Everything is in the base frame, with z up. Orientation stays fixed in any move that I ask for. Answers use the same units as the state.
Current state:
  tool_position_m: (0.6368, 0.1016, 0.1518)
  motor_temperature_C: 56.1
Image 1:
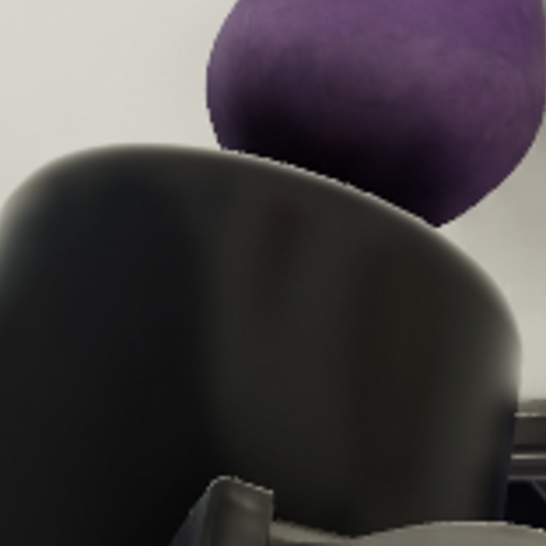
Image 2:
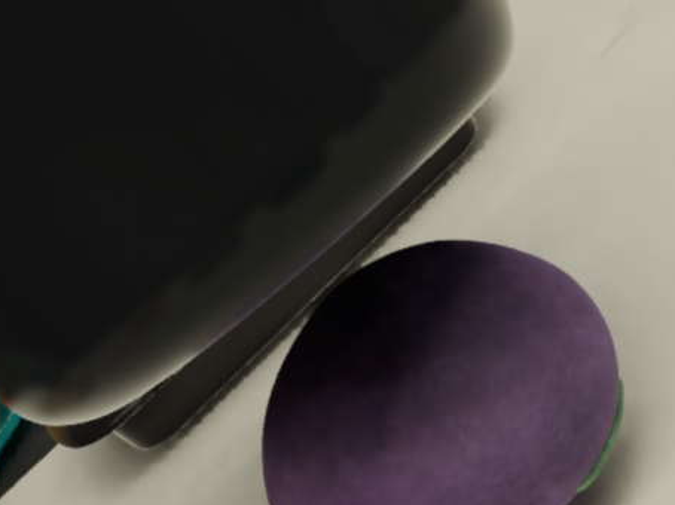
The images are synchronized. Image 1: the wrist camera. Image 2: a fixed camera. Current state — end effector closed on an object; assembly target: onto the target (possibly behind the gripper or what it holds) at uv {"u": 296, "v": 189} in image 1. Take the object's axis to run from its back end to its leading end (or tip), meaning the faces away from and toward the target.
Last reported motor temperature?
56.1 C

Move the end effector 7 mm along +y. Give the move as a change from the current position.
(0.0000, 0.0070, 0.0000)
